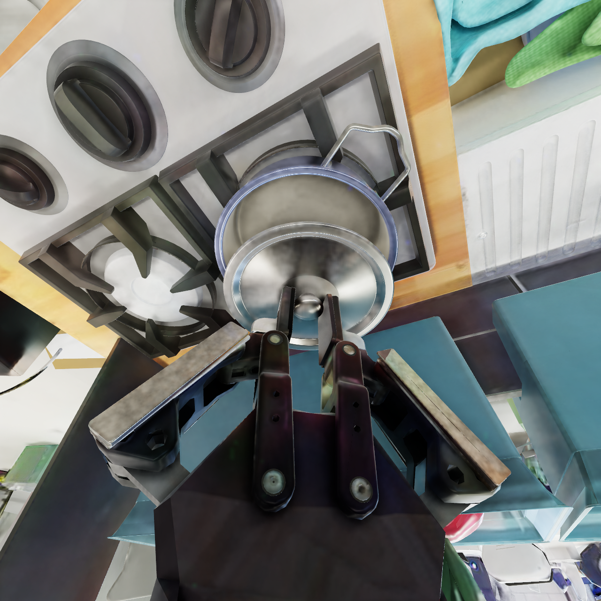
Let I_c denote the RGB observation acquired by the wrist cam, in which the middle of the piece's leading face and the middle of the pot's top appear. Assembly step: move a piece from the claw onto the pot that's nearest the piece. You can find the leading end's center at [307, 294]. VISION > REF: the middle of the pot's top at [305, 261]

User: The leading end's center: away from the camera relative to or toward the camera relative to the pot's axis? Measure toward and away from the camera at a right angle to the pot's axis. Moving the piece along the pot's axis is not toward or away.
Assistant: Away
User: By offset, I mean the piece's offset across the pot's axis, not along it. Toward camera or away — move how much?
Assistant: 24 mm toward the camera.
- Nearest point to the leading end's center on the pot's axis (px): [305, 262]
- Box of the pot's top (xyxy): [214, 167, 398, 322]
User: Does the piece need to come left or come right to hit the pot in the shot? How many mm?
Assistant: Left, 2 mm
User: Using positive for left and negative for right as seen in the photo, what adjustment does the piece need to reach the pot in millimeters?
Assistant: +2 mm
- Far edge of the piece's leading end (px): [306, 340]
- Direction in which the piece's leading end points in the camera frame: [0.03, -0.69, 0.73]
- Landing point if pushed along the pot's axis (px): [307, 294]
